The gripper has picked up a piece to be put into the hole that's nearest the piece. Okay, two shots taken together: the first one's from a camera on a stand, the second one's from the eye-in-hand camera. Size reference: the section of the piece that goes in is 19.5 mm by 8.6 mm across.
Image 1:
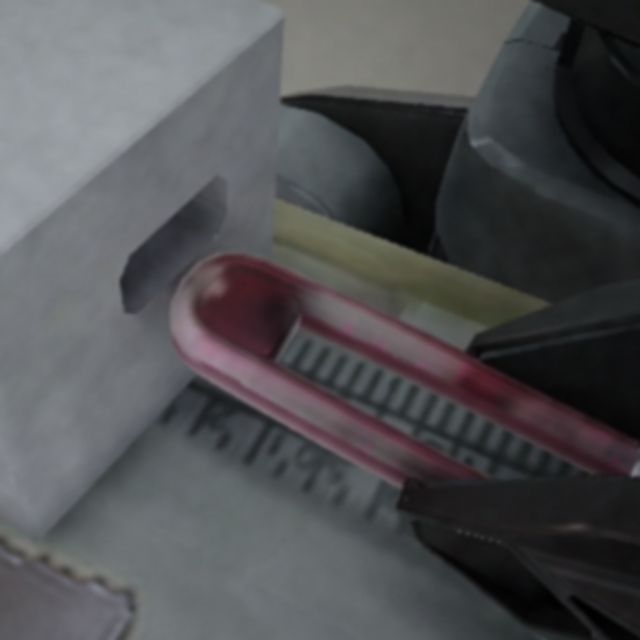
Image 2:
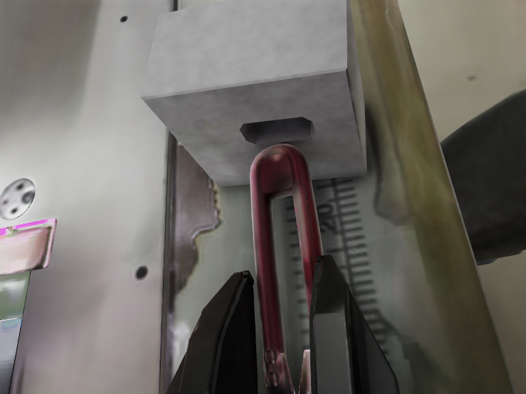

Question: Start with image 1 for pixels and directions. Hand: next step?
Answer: Tilt the piece's rear end 2.9° toward the bottom of the picture and 8.7° to the near side, pivoting on its leading end. Twist it 6.6° clockwise, as seen from its rear end. Shift the piece 4.8 mm toward the top of the picture and 4.1 mm to the near side. Then push it straight in.
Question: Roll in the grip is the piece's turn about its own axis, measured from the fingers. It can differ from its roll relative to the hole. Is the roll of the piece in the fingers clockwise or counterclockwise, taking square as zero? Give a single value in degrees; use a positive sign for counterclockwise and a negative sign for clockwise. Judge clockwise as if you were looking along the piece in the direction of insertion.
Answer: 5.7
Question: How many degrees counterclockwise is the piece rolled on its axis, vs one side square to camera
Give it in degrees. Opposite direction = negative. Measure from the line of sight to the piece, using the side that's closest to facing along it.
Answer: -26.7
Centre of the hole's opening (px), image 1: [176, 244]
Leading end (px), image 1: [182, 288]
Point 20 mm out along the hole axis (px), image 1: [295, 313]
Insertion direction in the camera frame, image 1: [-0.78, -0.46, 0.42]
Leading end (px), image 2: [276, 148]
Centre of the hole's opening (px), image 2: [277, 131]
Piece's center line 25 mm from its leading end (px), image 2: [284, 220]
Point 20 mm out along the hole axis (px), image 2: [274, 188]
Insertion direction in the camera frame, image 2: [0.07, -0.91, 0.41]
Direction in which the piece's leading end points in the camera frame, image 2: [-0.08, -0.93, 0.36]
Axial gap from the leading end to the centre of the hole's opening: 2.3 mm
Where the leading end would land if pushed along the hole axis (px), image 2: [277, 142]
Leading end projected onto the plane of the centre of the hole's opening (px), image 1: [169, 281]
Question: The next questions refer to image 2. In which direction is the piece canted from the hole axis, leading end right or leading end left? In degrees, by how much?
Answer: 8.5° left
